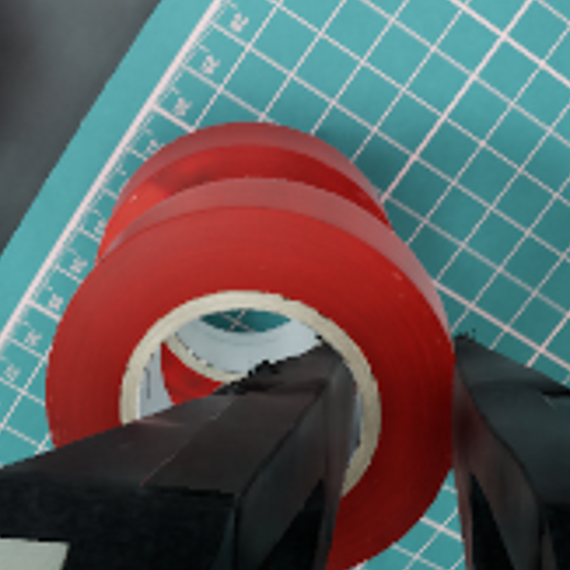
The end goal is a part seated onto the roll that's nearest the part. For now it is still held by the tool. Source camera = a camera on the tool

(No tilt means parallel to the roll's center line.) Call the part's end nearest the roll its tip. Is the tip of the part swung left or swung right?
It's swung right.
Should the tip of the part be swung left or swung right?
It should be swung left.
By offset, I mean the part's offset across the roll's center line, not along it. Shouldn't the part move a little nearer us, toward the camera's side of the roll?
No
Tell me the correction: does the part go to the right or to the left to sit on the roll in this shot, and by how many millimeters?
To the left, 1.7 millimeters
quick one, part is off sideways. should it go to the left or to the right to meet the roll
to the left
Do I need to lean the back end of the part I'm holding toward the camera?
No.
